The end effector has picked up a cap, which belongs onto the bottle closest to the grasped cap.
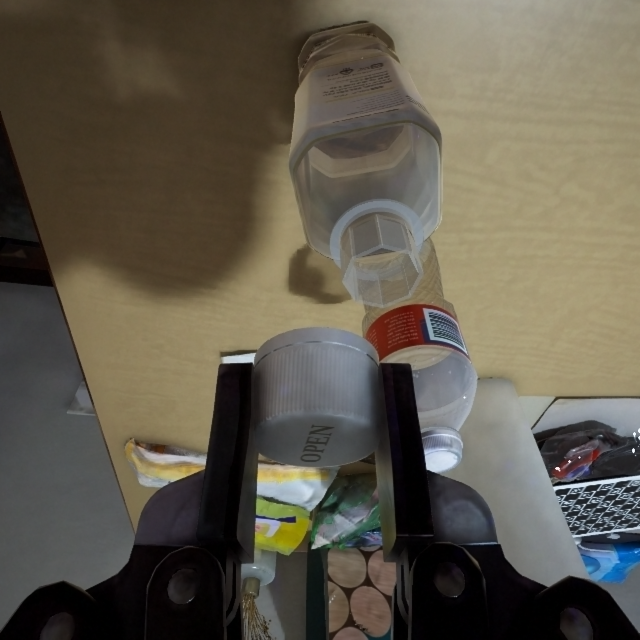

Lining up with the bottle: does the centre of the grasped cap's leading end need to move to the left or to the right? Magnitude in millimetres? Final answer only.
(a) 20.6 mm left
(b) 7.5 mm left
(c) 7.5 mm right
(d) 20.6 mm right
d
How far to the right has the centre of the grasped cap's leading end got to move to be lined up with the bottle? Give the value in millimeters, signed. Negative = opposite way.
20.6
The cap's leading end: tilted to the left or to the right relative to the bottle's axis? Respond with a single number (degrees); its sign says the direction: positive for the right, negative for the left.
1
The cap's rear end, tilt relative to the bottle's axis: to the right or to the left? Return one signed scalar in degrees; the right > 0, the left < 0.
-1
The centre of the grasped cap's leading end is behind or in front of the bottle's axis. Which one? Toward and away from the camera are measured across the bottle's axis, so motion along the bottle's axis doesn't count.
in front
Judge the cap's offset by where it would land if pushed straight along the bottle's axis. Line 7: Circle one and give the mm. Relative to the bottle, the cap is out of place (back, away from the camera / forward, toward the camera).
Forward, toward the camera, 6.0 mm
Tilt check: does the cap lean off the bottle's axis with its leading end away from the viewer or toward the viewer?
toward
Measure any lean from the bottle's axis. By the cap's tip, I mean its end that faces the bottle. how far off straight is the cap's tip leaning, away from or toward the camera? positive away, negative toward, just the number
-9°
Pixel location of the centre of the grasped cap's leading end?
x=316, y=363
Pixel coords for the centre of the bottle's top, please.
x=382, y=277
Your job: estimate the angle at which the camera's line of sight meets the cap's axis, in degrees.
58
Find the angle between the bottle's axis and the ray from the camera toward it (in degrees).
39
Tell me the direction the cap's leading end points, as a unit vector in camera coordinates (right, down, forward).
[0.00, -0.79, 0.61]
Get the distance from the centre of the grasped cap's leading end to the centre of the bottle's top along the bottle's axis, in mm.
39.4
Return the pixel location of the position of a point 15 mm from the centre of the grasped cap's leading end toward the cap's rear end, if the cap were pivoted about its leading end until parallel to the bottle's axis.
x=316, y=413
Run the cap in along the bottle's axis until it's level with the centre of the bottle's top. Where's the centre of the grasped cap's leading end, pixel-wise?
x=316, y=269
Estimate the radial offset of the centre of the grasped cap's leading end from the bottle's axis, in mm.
21.5
